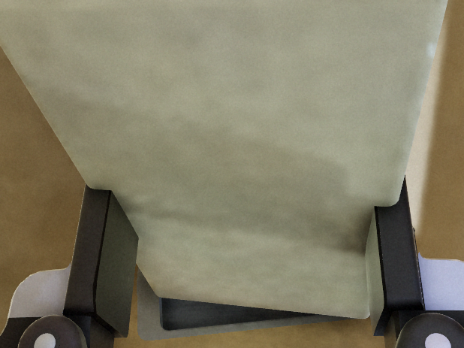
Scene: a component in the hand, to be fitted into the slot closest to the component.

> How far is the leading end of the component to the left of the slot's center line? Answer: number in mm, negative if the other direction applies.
0.4
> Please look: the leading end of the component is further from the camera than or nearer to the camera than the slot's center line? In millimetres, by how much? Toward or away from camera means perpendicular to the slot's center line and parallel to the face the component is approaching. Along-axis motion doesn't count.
Further, 0.3 mm
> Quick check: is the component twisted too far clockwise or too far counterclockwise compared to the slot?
clockwise
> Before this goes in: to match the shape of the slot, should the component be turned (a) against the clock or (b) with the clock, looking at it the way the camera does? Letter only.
a
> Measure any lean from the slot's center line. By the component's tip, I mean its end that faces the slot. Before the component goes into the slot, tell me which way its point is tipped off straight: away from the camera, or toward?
Away
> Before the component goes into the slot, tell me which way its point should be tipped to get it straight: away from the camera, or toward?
Toward
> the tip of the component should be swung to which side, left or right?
left
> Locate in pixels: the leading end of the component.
[262, 275]
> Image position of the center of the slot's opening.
[263, 284]
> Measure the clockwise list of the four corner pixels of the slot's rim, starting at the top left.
[157, 260], [355, 241], [374, 309], [160, 331]
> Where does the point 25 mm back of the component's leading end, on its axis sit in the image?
[255, 238]
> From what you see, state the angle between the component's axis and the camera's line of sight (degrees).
24 degrees
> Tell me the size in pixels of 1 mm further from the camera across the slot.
2.9
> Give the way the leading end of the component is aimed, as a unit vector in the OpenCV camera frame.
[0.13, 0.55, 0.82]
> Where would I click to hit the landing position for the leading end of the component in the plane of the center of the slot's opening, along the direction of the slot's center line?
[261, 283]
